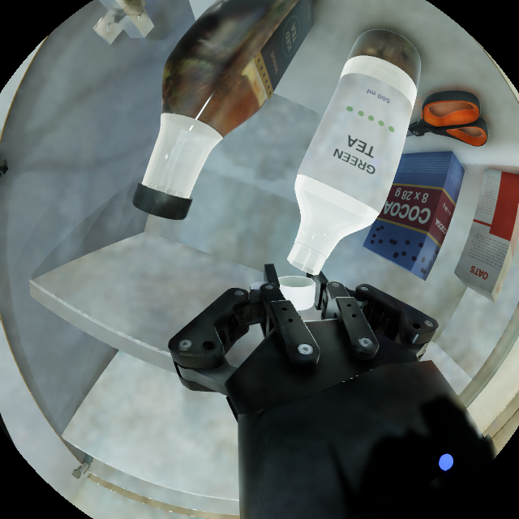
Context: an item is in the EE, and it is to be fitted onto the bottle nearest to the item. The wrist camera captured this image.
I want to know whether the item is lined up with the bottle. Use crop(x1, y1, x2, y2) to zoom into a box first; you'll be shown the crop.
crop(250, 230, 350, 330)
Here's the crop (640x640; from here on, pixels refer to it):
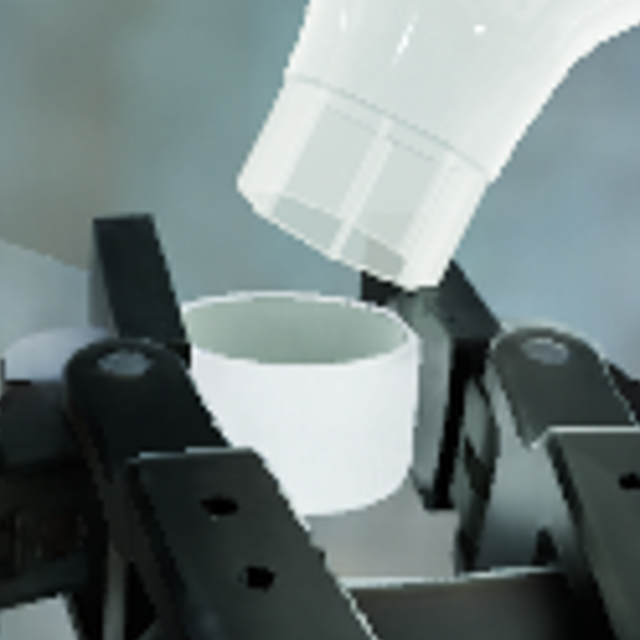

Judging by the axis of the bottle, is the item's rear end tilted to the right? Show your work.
Leading end at [289, 328]
10 mm back along its center line: [284, 411]
If it were straight, that would be at [250, 402]
The difference has a component of 34.6 px to the right
At about 8.56 px/mm, that's 34.6 / 8.56 = 4.0 mm
Its rear end leans asin(4.0 / 10) = 24° that way, so its leading end points to the left
Final answer: Yes

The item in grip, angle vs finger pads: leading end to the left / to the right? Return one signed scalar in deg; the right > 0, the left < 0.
0

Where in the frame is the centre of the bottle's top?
[336, 235]

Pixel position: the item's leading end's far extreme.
[303, 294]

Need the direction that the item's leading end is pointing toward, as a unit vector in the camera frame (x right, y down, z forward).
[0.00, -0.98, -0.19]

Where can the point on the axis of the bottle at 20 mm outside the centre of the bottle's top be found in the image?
[258, 387]

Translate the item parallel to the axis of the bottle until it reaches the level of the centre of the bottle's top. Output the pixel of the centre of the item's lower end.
[336, 235]

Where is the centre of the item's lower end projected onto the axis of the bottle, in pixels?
[289, 328]

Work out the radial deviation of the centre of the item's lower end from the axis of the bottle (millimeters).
0.1 mm
